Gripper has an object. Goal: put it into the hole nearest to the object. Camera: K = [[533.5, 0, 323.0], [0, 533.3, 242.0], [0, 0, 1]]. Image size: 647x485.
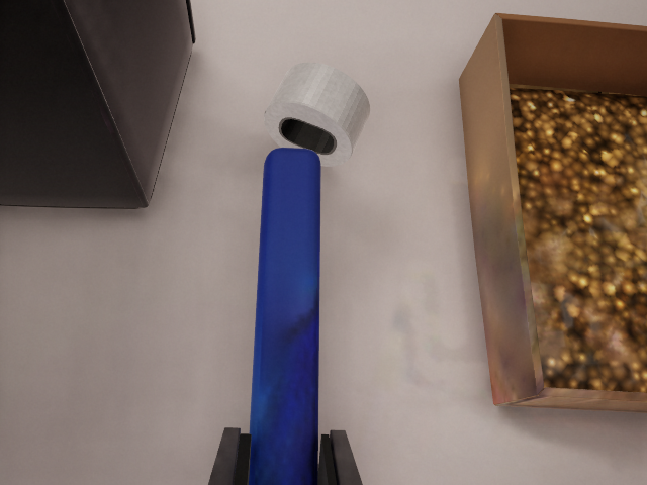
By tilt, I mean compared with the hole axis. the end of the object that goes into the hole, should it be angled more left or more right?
right
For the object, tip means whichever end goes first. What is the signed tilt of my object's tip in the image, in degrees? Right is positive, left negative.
-21°
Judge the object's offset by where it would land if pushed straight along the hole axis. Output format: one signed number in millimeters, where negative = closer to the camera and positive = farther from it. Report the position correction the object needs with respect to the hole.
2.3
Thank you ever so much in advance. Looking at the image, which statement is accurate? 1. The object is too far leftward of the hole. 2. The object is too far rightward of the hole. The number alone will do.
1
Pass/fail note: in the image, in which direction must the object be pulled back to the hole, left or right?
Right
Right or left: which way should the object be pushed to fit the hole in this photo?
It should be pushed to the right.
